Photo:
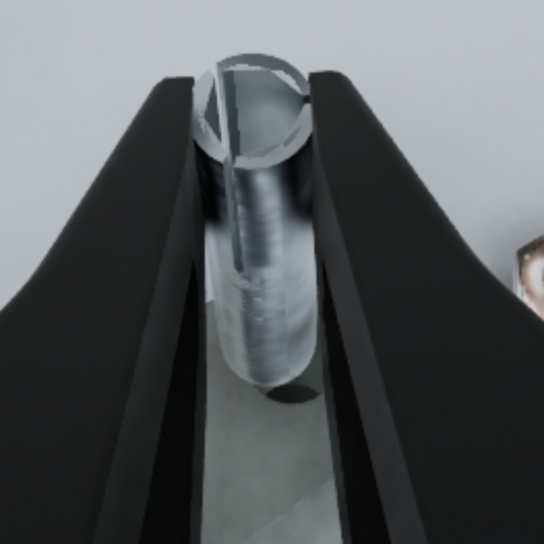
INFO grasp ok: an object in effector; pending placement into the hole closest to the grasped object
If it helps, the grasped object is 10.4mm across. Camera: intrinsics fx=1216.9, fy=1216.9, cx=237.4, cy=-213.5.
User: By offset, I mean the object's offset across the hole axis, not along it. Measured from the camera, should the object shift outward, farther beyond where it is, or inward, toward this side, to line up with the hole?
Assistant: Outward

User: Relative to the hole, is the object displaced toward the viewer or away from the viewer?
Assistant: Toward the viewer

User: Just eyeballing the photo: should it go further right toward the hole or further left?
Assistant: It should go further right.

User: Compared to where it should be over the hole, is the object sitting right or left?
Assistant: left

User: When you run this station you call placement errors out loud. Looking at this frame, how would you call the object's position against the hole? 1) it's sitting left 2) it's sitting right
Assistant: 1
